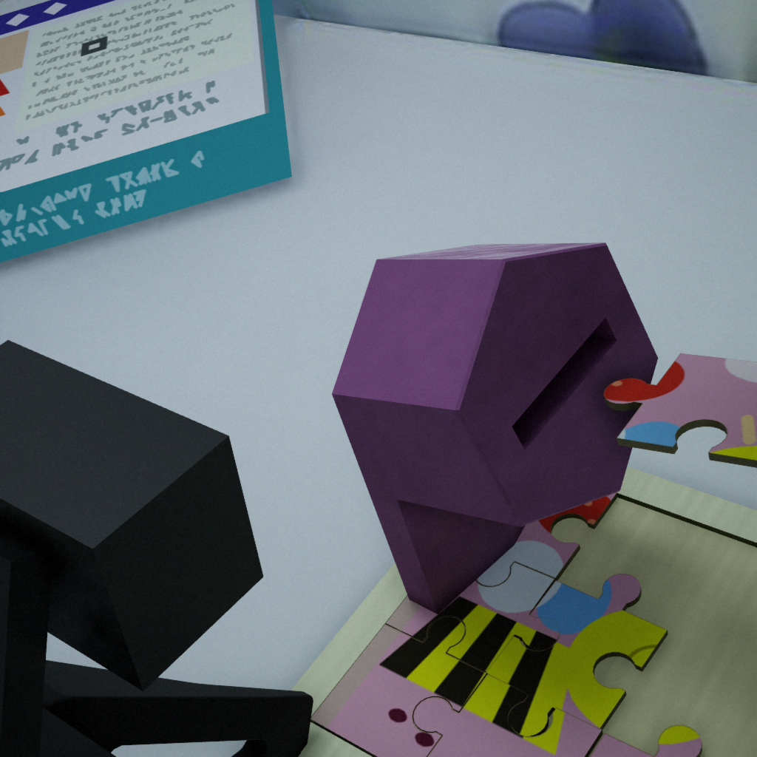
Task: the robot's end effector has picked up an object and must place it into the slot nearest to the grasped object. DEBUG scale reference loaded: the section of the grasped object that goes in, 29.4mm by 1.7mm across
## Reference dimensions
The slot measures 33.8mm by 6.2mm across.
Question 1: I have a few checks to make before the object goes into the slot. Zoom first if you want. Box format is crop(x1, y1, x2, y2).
crop(317, 190, 757, 630)
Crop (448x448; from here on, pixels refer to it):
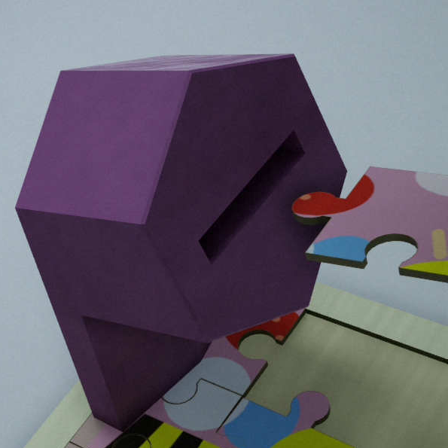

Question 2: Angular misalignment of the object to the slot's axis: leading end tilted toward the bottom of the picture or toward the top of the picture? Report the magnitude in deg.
1.4° up

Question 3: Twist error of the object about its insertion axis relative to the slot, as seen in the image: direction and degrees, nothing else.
clockwise 6.6°

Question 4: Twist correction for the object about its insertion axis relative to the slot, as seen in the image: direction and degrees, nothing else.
counterclockwise 6.6°

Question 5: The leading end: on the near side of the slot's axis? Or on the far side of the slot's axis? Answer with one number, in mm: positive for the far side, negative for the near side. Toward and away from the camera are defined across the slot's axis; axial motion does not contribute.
9.0

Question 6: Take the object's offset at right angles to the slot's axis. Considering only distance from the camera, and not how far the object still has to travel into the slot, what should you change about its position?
Move it closer to the camera

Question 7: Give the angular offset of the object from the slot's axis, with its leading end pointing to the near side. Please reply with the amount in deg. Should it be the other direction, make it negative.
13.3

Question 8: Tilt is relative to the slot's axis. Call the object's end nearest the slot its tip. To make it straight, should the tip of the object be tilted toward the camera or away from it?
The tip should be tilted 13.3° away from the camera.
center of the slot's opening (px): (253, 195)
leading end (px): (294, 205)
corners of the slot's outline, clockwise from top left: (293, 129), (305, 153), (211, 265), (198, 240)
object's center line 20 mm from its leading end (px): (390, 217)
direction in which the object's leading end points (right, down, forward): [-0.80, -0.11, 0.59]
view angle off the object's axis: 64.2°
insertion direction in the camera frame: [-0.65, -0.07, 0.76]
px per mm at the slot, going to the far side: 3.4
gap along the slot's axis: 3.0 mm
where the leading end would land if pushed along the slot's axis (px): (282, 204)
